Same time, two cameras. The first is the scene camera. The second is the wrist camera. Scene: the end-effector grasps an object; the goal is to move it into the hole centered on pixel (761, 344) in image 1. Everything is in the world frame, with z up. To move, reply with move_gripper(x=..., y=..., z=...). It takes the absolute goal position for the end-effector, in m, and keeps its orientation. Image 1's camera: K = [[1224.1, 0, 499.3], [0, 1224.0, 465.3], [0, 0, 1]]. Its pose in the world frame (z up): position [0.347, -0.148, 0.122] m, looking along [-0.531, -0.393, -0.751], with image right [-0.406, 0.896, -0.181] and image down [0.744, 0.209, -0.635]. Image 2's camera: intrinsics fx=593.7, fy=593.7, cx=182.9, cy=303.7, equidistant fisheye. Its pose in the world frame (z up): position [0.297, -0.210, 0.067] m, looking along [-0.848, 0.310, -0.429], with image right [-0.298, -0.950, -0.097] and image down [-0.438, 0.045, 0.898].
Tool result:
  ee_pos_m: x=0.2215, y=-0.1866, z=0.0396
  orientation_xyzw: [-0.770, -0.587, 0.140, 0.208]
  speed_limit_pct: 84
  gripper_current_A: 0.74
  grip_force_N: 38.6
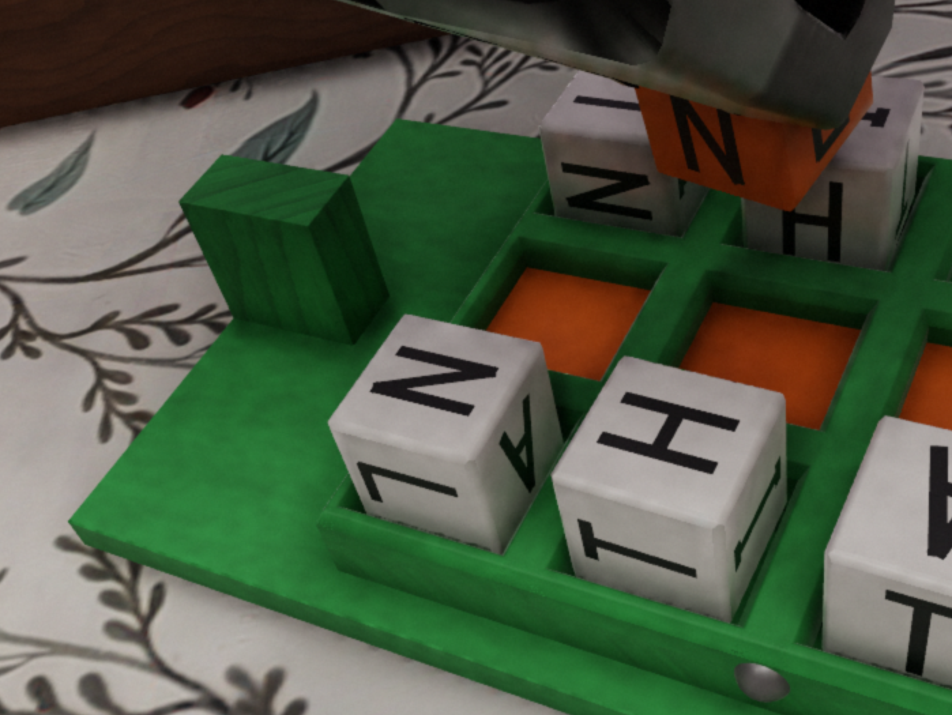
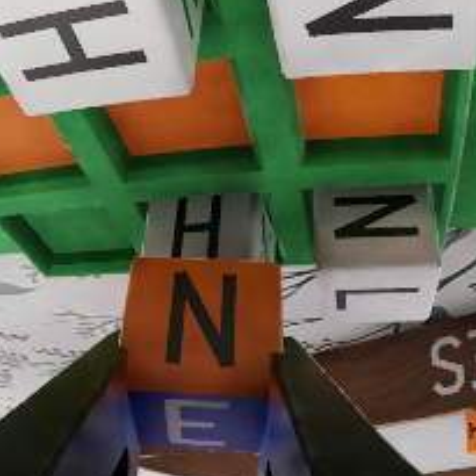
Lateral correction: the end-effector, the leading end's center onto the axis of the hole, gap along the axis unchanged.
move_gripper(x=0.2352, y=-0.1833, z=0.0396)
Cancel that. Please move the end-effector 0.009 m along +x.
move_gripper(x=0.2305, y=-0.1866, z=0.0396)
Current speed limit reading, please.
84%
